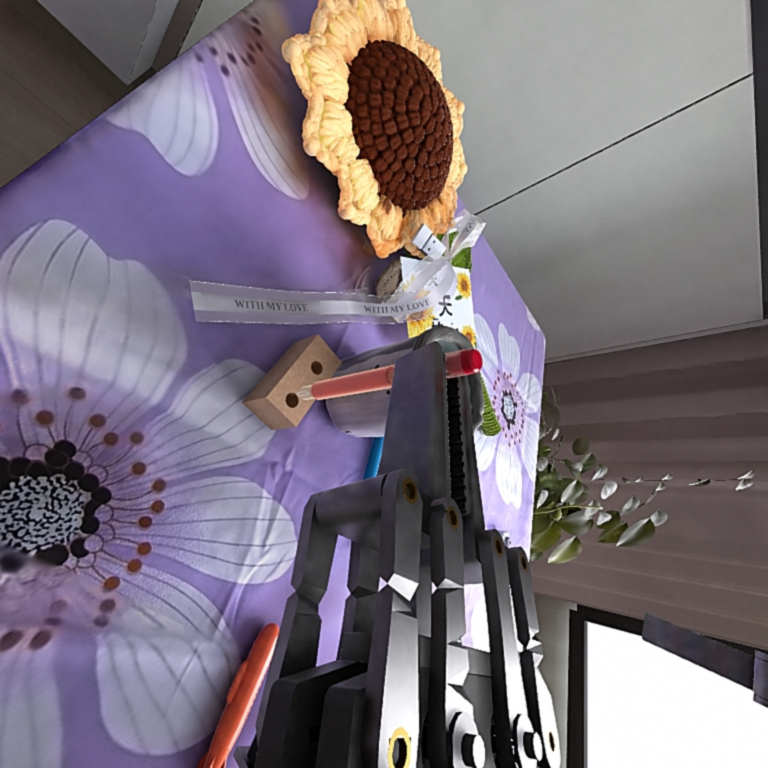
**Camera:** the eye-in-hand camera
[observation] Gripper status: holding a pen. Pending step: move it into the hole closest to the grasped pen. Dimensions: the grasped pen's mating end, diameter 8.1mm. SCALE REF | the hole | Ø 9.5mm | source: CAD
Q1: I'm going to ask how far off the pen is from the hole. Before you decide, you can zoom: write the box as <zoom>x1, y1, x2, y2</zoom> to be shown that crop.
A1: <zoom>240, 350, 340, 450</zoom>
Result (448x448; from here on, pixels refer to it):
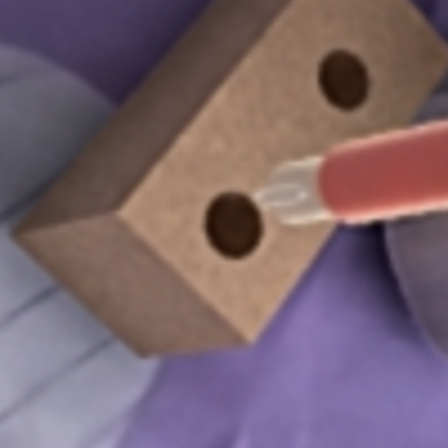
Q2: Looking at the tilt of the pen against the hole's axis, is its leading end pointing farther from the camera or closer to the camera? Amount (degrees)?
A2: 0.0 deg
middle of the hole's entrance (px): (234, 225)
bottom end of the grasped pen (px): (258, 199)
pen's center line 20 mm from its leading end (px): (347, 182)
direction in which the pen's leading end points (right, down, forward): [-0.73, 0.13, 0.67]
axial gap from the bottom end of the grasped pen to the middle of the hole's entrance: 5 mm
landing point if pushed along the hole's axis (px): (240, 203)
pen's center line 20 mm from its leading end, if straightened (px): (346, 180)
